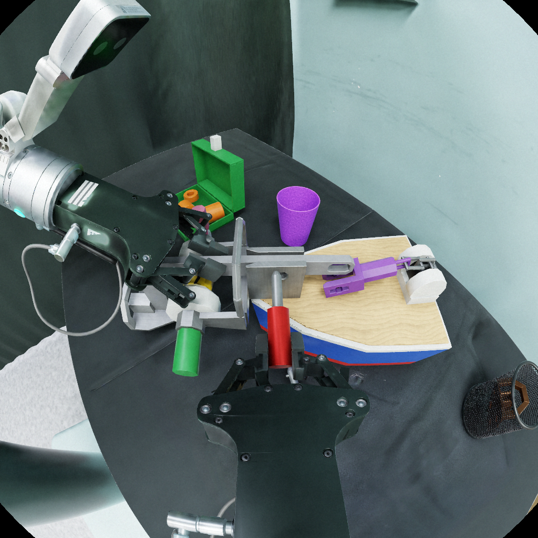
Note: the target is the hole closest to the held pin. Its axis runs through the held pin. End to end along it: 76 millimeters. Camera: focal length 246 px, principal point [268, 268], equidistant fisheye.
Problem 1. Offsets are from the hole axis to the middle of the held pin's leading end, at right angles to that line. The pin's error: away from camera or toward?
Toward the camera.
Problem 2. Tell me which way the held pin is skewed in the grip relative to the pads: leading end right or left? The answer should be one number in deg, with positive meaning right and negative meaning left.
-1
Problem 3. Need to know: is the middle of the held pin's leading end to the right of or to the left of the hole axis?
left
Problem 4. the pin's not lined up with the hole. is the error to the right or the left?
to the left
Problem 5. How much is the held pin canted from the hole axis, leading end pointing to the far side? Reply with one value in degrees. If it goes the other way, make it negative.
-6
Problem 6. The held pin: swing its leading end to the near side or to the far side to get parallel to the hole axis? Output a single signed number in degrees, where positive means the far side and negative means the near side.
6
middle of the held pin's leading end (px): [276, 272]
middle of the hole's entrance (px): [281, 276]
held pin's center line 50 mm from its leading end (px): [278, 331]
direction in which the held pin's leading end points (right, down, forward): [-0.03, -0.85, 0.52]
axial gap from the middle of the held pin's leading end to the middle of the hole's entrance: 3.0 mm
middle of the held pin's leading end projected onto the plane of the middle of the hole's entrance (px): [275, 269]
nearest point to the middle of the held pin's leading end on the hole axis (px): [282, 279]
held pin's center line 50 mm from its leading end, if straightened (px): [278, 329]
